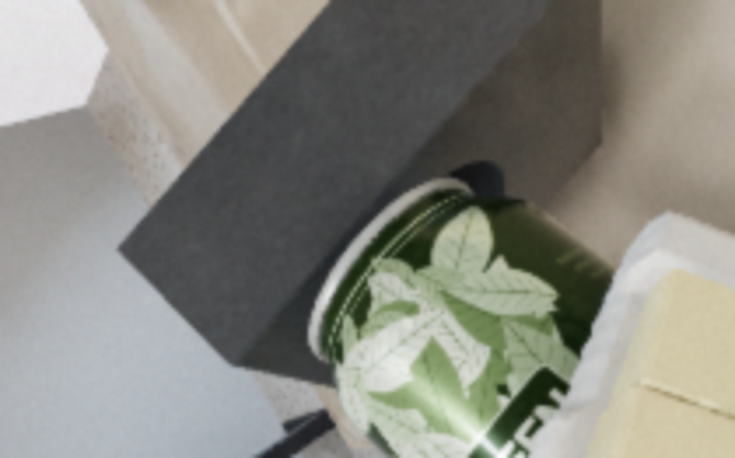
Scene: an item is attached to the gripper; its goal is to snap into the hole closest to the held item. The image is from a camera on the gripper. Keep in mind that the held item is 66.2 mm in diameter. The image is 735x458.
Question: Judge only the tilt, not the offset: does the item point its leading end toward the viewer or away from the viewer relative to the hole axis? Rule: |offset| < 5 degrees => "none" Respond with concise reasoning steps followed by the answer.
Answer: If it were straight, the item would be seen about 67° from end-on
It's seen about 68° from end-on
Its back end leans 68 - 67 = 1° away from the viewer, so its leading end points toward the viewer
Final answer: none
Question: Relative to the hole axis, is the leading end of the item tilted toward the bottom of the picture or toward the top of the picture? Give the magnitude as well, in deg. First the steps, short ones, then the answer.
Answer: Leading end at x=392, y=271
50 mm back along its center line: x=549, y=405
If it were straight, that would be at x=546, y=409
The difference has a component of 4.4 px toward the top of the picture
At about 4.42 px/mm, that's 4.4 / 4.42 = 1.0 mm
Its back end leans asin(1.0 / 50) = 1° that way, so its leading end points toward the bottom of the picture
Final answer: 1 degree down
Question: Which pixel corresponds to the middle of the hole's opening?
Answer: x=423, y=263
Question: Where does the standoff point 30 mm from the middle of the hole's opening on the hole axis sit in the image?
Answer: x=500, y=330
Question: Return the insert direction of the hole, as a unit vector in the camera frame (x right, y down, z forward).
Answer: [-0.72, -0.65, 0.24]
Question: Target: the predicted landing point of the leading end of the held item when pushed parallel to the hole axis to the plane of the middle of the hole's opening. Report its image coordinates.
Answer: x=372, y=253
